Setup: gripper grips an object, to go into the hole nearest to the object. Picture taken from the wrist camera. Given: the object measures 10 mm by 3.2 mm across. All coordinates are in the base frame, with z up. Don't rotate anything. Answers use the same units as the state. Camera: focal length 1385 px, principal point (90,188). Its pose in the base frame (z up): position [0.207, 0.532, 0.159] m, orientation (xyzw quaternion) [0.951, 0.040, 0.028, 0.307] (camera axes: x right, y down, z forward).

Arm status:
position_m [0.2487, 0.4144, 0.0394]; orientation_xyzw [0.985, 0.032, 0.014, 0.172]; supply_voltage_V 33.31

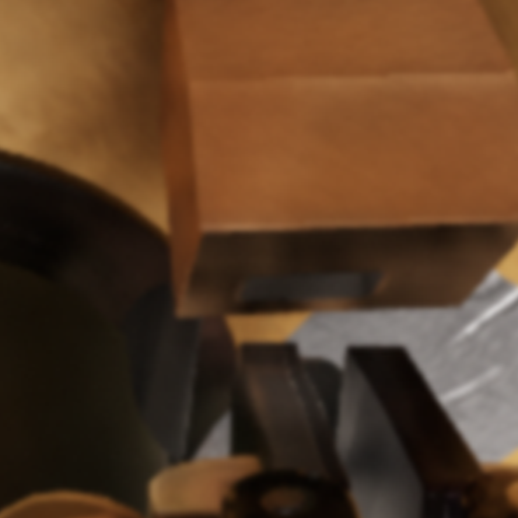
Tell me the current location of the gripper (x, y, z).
[0.2487, 0.4144, 0.0394]
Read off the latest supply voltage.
33.31 V
